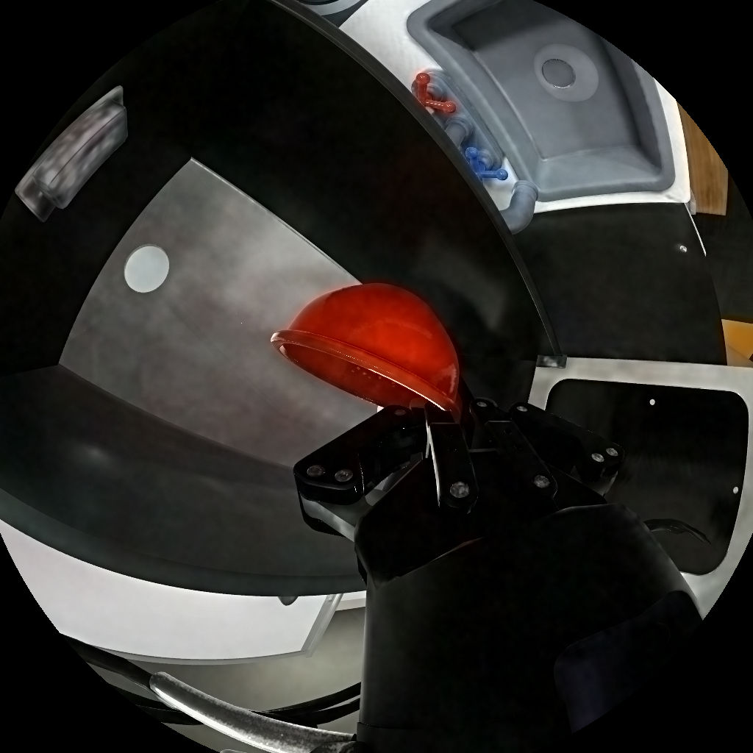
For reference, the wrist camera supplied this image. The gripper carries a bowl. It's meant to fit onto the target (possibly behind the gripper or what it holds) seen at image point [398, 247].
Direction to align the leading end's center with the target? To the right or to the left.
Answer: left

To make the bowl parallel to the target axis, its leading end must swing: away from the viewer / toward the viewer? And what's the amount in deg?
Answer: 0°

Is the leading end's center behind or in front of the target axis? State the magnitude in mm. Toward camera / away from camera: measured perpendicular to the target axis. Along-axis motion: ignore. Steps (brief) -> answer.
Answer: Leading end at (396, 307), target at (398, 247)
Gap along the axis ≈ 30.7 mm
Pushed straight on, it lands at (414, 268)
Its miss has a component of 12.8 px away from the viewer
Scale that way ≈ 0.93 px/mm
Offset = 12.8 / 0.93 = 13.8 mm
=> 13.8 mm behind

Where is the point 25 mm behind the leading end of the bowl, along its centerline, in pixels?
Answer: (380, 343)

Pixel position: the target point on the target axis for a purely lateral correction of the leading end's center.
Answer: (378, 286)

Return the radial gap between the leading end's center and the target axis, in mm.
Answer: 19.7

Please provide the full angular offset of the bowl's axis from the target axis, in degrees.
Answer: 0
